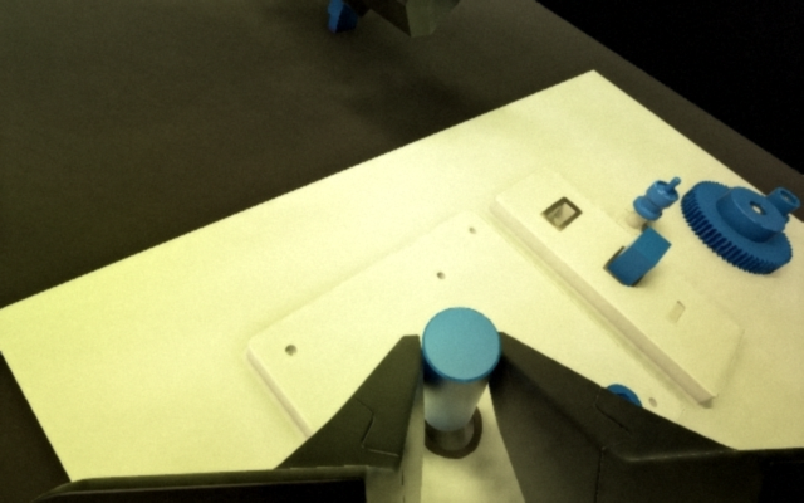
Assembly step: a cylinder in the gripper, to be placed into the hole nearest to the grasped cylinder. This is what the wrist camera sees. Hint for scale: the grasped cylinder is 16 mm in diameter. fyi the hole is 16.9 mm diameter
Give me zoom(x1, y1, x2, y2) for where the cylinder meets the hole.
zoom(340, 240, 580, 480)
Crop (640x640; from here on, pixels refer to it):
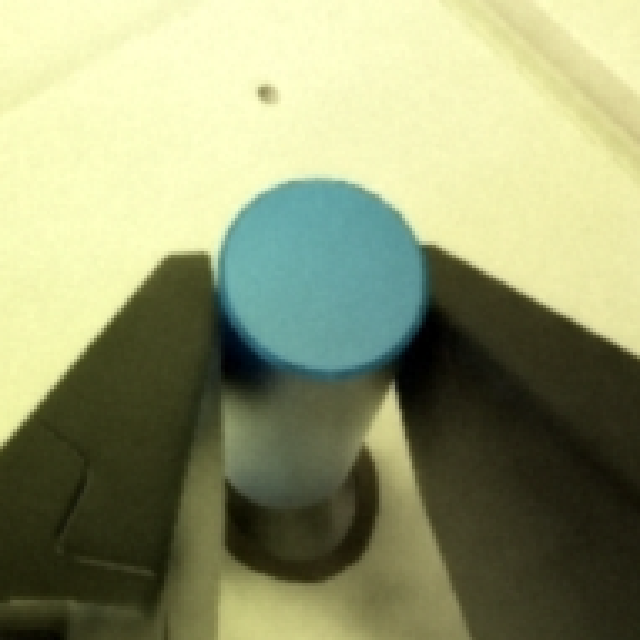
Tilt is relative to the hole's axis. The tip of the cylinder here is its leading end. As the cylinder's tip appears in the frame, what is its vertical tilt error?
Tip tilted up
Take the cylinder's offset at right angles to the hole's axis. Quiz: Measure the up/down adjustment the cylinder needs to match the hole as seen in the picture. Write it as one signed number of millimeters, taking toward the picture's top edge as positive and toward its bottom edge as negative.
-4 mm
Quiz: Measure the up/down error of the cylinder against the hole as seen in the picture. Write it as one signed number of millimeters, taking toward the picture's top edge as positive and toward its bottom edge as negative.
+4 mm
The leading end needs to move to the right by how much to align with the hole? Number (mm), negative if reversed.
2
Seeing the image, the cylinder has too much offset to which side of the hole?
The left
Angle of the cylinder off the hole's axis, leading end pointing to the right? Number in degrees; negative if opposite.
18.3
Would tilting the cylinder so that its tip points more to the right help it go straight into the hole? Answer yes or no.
no
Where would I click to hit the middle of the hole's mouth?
(288, 478)
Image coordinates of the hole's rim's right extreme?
(359, 485)
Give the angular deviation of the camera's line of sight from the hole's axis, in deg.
28.6°
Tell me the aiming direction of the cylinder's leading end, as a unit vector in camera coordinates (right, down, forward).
[0.02, 0.54, 0.84]
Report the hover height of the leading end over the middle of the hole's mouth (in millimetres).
4 mm
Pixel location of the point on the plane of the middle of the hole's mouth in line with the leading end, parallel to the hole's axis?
(272, 444)
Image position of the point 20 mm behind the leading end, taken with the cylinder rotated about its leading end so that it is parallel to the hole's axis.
(358, 365)
